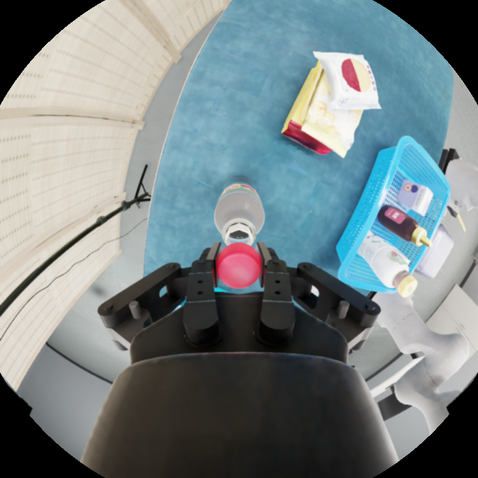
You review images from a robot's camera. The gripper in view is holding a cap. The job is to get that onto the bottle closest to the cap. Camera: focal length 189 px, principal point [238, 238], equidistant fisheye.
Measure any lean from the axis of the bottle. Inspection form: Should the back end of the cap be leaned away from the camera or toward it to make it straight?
The back end should be leaned 7° away from the camera.

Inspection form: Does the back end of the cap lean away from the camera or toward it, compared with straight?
The back end leans 7° toward the camera.

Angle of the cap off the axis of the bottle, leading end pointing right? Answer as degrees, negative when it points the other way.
0

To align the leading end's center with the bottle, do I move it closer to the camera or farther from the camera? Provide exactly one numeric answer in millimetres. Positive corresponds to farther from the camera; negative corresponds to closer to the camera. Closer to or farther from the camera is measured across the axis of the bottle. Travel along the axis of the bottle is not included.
-1

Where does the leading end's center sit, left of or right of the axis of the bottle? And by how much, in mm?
0 mm

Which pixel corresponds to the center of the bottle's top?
[238, 241]

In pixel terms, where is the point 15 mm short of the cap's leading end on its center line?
[239, 271]

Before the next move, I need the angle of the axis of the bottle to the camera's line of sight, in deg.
27°

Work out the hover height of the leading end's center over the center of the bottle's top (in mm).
32 mm

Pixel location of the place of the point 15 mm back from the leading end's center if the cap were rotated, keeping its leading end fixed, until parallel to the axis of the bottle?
[238, 273]

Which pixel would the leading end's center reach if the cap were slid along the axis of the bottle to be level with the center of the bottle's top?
[239, 241]

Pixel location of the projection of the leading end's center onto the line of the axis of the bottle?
[238, 260]
